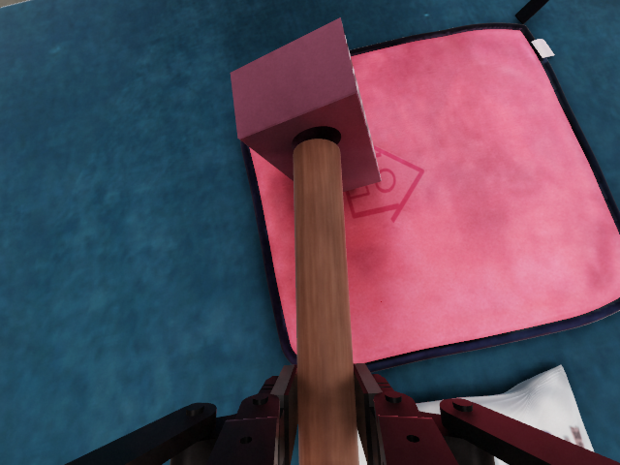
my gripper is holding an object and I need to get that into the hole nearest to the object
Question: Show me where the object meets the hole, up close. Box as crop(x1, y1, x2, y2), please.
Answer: crop(180, 50, 430, 300)
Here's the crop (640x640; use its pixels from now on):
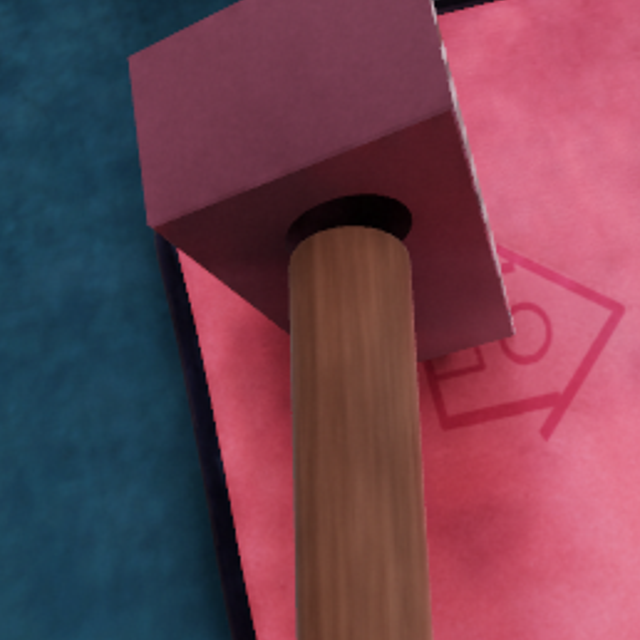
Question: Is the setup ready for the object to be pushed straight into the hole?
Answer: Not yet. Swing the object's rear end 7 degrees right, pivoting on its leading end. Shift the object 0.7 mm right and 3.6 mm toward the camera. Then slide it straight in.
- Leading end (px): (348, 254)
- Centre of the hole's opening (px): (348, 234)
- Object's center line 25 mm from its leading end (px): (353, 369)
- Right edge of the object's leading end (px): (407, 248)
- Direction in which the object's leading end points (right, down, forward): [-0.03, -0.98, 0.20]
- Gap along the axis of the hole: 2.3 mm
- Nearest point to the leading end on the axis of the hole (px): (350, 244)
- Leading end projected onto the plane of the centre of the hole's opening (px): (347, 244)
